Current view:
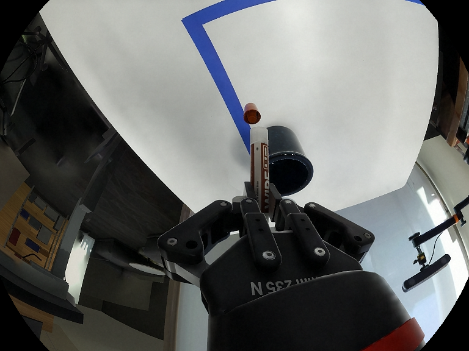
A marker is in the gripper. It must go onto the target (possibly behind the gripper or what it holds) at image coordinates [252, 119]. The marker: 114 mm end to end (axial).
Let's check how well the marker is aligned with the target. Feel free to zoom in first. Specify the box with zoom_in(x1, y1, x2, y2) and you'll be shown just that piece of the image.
zoom_in(220, 80, 320, 180)
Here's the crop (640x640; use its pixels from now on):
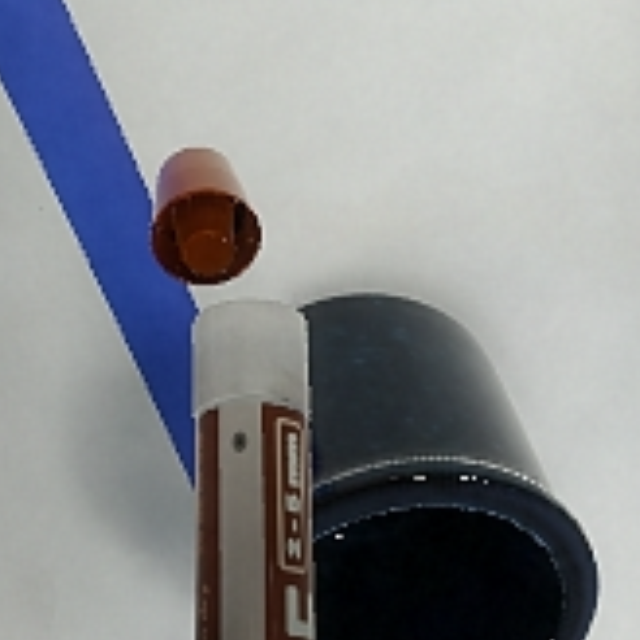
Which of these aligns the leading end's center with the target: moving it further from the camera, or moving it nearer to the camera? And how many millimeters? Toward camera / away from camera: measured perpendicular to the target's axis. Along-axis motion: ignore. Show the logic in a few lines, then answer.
Leading end at (249, 323), target at (208, 254)
Gap along the axis ≈ 11.3 mm
Pushed straight on, it lands at (242, 287)
Its miss has a component of 37.7 px further from the camera
Scale that way ≈ 5.23 px/mm
Offset = 37.7 / 5.23 = 7.2 mm
Answer: nearer, 7.2 mm
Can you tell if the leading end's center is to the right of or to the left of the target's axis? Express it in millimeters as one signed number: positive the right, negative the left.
4.6
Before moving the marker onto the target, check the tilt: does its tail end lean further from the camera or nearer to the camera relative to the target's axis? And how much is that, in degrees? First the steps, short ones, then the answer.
If it were straight, the marker would be seen about 32° from end-on
It's seen about 64° from end-on
Its tail end leans 64 - 32 = 32° further from the camera, so its leading end points nearer to the camera
Answer: further, 32 degrees
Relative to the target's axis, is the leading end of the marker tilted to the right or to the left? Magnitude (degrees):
right, 7 degrees
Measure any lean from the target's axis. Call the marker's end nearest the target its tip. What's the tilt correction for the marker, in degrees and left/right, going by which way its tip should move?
7° left
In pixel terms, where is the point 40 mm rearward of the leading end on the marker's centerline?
(254, 568)
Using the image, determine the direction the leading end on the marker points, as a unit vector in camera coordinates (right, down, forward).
[0.02, -0.98, 0.19]
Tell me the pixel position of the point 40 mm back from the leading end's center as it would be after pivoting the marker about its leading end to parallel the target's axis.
(278, 485)
